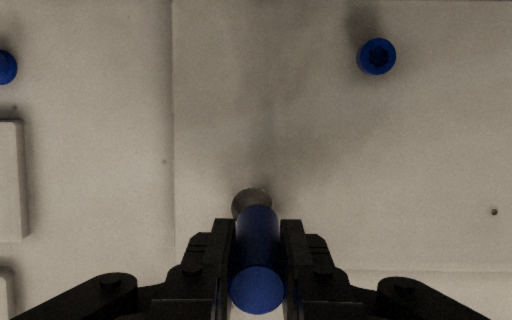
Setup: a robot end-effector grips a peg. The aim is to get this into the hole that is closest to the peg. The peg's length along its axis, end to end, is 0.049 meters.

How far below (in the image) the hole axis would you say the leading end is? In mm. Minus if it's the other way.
4
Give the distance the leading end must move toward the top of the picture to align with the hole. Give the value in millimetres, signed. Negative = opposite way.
4
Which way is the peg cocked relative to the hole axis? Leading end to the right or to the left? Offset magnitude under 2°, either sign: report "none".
none
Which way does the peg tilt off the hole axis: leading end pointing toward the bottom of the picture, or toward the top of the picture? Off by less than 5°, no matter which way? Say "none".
Up
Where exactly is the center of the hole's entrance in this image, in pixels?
(252, 208)
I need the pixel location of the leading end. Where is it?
(257, 223)
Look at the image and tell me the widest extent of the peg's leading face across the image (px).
42
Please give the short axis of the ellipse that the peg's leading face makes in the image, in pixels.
39
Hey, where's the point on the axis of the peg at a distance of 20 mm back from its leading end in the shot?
(257, 246)
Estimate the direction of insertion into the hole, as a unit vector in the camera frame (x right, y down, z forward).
[0.01, -0.14, 0.99]
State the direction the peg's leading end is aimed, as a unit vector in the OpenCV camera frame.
[0.01, -0.26, 0.97]
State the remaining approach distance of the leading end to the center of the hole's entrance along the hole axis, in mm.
Can't tell exactly when looking along the axis: roughly 1 to 21 mm. A look from the side would settle it.
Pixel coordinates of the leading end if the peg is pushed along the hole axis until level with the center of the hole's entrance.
(257, 218)
